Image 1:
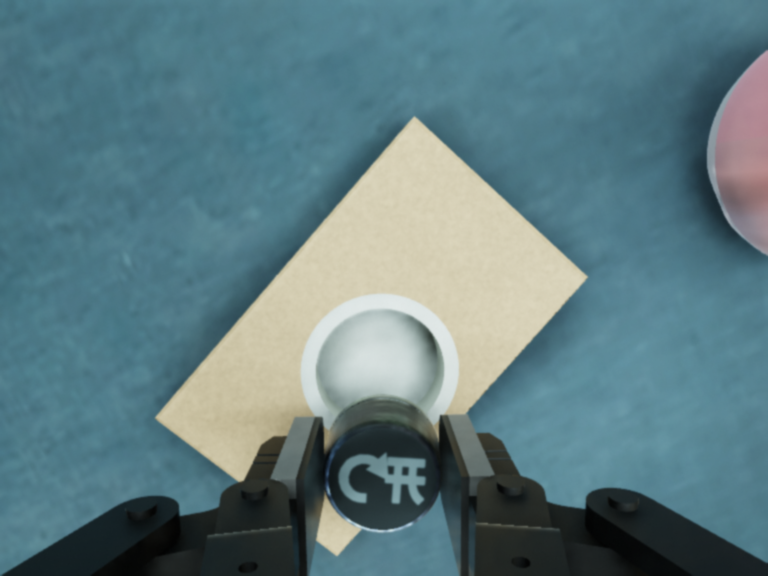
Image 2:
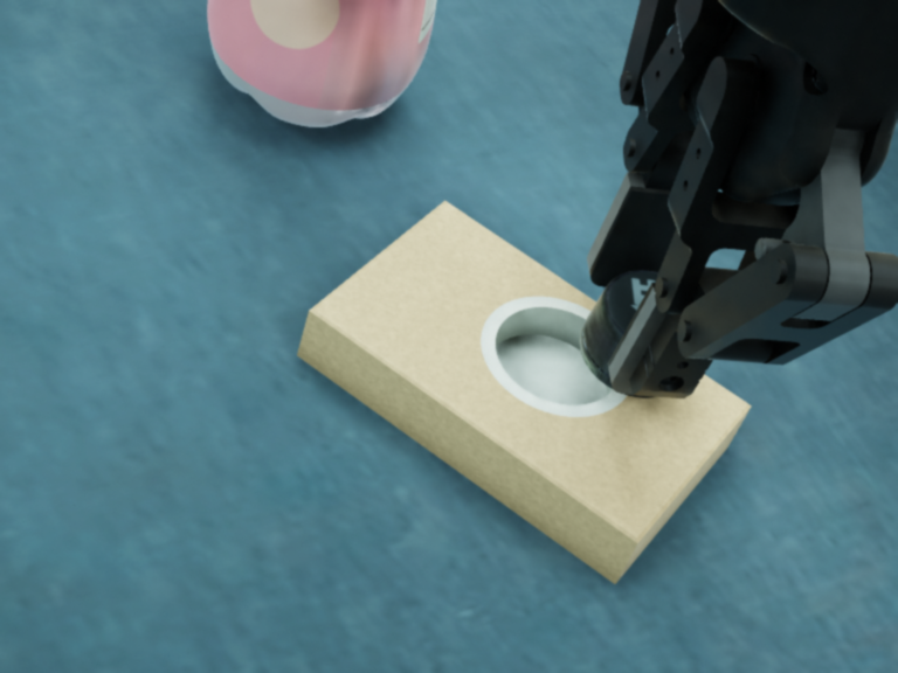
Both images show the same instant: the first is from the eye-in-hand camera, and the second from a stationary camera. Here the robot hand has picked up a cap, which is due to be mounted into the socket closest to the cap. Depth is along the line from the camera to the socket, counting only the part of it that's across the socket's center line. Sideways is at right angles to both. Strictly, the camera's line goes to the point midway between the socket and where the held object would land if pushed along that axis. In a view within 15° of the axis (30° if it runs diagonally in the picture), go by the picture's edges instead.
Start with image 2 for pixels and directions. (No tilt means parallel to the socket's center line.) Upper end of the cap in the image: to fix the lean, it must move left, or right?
left

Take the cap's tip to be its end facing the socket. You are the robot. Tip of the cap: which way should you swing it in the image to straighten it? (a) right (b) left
a

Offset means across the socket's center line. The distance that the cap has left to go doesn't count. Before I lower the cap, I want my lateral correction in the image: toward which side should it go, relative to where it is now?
The left.

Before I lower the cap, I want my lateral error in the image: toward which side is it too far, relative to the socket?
The right.

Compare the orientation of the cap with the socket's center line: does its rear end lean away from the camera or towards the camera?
towards

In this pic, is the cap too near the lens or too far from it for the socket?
Too far

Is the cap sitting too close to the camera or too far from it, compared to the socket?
Too far

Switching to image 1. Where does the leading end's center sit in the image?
(382, 447)

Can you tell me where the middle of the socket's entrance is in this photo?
(380, 372)

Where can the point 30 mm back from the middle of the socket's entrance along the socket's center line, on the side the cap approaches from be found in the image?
(390, 409)

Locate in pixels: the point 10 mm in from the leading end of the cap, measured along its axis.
(382, 463)

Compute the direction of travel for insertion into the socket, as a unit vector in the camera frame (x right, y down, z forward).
[-0.08, -0.15, 0.99]

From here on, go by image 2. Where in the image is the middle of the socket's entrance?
(558, 354)

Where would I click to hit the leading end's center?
(632, 353)

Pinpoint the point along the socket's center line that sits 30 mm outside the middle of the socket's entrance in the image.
(591, 278)

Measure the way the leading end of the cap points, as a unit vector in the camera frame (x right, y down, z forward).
[-0.25, 0.60, 0.76]

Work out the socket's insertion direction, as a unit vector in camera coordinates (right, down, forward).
[-0.24, 0.66, 0.71]

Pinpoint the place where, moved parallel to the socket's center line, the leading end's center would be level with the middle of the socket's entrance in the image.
(628, 360)

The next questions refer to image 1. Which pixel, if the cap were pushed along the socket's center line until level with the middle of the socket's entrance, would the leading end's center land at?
(381, 443)

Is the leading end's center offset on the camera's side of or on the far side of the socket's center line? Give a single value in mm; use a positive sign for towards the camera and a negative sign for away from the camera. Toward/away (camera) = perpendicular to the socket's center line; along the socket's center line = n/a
-20

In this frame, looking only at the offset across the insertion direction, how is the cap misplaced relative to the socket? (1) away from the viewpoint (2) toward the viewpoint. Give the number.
1
